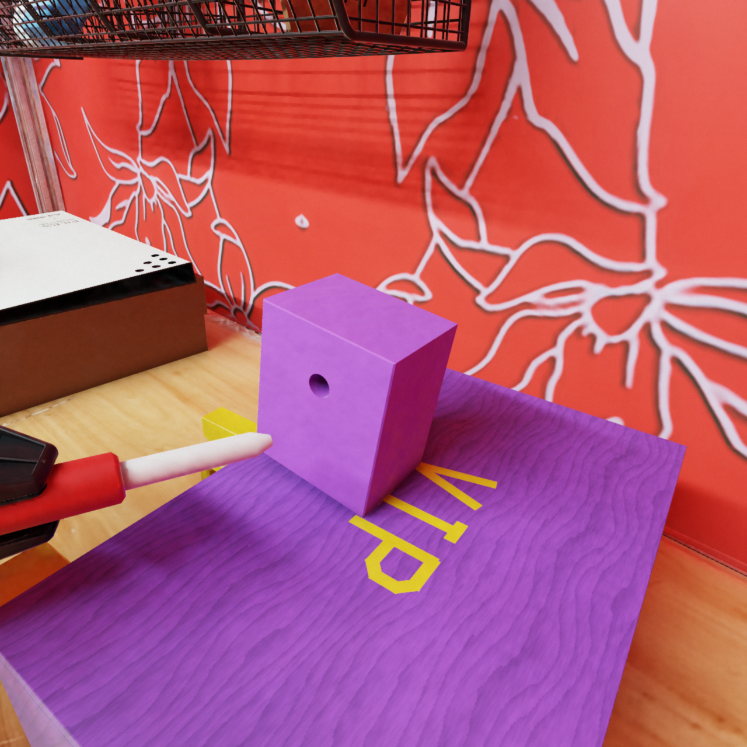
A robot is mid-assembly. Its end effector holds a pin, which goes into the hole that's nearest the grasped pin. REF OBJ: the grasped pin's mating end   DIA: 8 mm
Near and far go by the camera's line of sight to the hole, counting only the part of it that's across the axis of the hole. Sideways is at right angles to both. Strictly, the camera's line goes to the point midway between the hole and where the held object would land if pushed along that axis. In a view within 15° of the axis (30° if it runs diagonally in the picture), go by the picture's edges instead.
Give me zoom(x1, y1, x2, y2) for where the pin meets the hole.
zoom(160, 340, 390, 570)
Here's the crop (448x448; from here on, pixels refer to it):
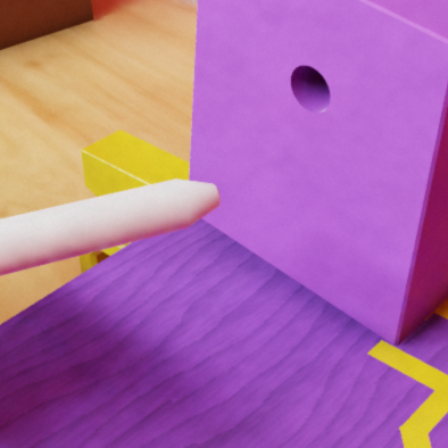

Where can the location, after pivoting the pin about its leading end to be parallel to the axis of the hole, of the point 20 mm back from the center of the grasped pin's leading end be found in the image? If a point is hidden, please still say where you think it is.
x=119, y=256

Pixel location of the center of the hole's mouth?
x=310, y=89

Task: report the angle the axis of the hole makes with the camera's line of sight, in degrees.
47.9

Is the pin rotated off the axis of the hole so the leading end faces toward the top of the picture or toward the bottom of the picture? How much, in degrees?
17.8° down

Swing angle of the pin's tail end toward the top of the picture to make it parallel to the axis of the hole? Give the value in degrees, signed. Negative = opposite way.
-17.8

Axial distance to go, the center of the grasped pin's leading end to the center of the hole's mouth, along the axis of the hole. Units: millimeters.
30.6 mm

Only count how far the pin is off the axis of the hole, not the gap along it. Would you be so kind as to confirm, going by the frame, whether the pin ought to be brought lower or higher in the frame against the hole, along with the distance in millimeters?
Higher, 7.2 mm

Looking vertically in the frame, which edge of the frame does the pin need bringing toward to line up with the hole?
The top edge

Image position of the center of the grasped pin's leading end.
x=217, y=194

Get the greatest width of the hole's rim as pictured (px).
51

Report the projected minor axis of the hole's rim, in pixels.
35

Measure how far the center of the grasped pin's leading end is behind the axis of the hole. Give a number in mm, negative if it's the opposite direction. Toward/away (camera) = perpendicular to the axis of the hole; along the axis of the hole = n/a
-1.8

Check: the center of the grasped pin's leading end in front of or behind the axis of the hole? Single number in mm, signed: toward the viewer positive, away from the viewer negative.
+1.8

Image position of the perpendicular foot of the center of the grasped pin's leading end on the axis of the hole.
x=188, y=160

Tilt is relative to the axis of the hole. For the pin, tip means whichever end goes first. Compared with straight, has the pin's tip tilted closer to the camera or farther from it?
Closer to the camera.

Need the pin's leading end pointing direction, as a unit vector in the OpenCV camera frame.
[0.86, -0.17, 0.49]

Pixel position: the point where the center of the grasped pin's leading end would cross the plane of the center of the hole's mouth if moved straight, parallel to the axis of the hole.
x=336, y=119

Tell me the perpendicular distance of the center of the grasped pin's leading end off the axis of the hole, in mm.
7.4
